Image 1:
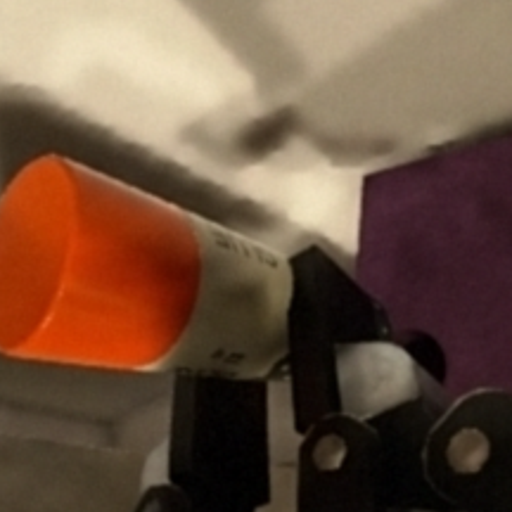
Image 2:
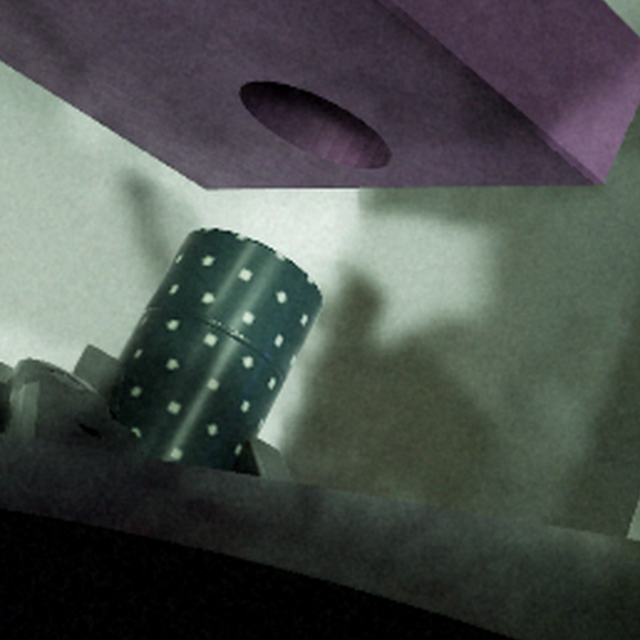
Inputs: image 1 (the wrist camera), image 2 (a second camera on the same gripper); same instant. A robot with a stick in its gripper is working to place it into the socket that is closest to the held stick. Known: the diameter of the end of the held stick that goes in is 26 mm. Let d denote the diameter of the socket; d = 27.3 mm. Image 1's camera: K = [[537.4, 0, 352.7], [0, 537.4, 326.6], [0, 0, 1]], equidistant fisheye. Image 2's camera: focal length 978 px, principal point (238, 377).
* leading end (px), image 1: (348, 338)
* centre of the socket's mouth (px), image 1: (403, 372)
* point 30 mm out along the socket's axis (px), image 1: (347, 348)
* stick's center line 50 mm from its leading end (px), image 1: (227, 307)
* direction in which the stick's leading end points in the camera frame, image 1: [0.44, 0.13, 0.89]
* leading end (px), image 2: (254, 271)
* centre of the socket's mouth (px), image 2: (314, 127)
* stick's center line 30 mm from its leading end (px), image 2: (174, 427)
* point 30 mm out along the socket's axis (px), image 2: (237, 291)
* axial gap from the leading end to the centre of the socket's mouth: 25 mm
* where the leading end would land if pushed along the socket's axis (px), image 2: (316, 139)
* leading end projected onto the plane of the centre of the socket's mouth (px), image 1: (394, 359)
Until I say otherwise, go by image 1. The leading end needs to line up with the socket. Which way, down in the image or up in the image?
down
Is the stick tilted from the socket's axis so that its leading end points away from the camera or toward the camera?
away
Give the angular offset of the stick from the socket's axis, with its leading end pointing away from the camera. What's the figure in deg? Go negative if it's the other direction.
+10.4
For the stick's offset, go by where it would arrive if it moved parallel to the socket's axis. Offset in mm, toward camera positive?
-5 mm
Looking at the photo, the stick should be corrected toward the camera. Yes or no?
Yes
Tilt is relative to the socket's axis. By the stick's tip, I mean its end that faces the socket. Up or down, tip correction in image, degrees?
Down 5.1°
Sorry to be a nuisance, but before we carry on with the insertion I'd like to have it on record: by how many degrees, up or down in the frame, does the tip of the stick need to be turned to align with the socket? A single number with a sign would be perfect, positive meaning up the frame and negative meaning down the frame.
-5.1°
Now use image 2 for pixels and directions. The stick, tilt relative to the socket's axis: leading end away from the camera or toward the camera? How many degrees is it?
away, 11.4°
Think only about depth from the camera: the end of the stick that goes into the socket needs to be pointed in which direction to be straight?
Toward the camera
